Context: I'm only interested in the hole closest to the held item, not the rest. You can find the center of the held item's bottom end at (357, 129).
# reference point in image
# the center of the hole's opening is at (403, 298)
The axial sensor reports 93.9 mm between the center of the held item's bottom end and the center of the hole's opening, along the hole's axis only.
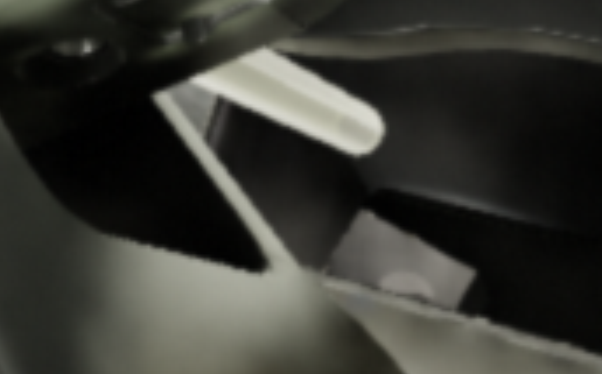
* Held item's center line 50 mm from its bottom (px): (259, 79)
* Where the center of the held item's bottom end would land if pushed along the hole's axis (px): (430, 270)

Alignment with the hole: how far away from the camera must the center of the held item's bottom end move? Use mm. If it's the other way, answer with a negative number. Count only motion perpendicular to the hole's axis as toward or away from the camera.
-3.2

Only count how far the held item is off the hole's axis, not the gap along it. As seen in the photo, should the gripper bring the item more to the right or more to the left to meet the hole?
It should bring it more to the left.

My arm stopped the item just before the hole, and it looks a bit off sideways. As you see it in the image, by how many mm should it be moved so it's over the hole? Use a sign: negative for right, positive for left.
+9.5 mm

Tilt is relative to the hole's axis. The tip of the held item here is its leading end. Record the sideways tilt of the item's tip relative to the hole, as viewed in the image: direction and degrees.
Right, 13°

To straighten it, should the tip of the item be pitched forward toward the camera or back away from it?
The tip should be pitched forward toward the camera.
